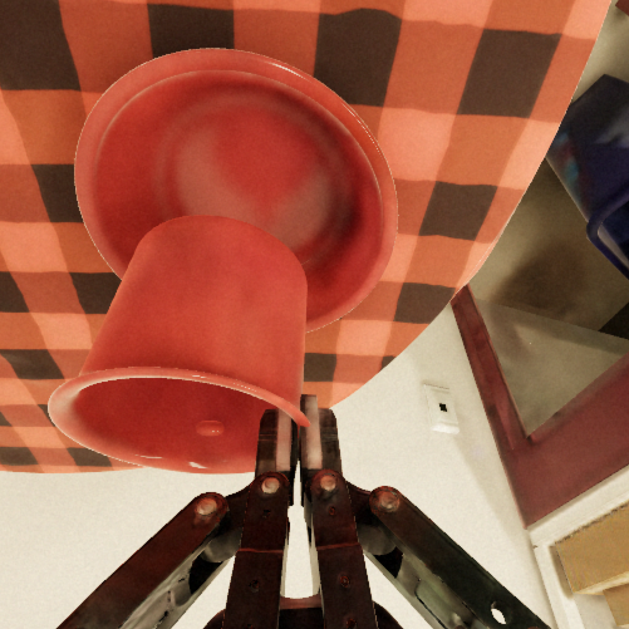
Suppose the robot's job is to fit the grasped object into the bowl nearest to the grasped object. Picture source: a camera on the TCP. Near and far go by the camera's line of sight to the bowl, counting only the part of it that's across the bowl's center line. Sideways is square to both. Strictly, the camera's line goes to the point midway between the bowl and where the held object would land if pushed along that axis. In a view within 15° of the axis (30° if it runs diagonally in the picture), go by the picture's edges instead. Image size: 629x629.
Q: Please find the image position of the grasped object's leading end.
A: x=224, y=278
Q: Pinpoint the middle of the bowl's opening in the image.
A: x=243, y=232
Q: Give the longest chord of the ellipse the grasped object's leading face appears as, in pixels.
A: 169 px
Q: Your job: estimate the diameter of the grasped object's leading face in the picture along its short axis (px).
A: 108 px
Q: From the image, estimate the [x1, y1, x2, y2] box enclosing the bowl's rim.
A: [87, 64, 387, 335]
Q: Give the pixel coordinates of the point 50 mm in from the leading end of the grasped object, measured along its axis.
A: x=204, y=366
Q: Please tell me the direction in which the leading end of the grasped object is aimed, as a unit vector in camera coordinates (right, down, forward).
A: [0.00, -0.80, 0.60]
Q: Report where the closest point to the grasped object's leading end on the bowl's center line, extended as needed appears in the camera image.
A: x=234, y=265
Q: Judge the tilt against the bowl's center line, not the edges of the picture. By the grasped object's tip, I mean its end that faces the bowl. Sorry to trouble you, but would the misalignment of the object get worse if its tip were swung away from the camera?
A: No
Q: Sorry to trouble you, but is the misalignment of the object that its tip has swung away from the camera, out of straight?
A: No
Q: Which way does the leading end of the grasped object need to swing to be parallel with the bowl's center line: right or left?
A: right
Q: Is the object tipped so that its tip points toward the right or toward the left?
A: Its tip points toward the left.
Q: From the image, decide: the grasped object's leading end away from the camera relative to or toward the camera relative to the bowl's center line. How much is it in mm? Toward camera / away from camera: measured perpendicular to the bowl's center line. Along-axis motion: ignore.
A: away, 8.7 mm
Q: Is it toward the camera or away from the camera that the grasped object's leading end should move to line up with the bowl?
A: toward
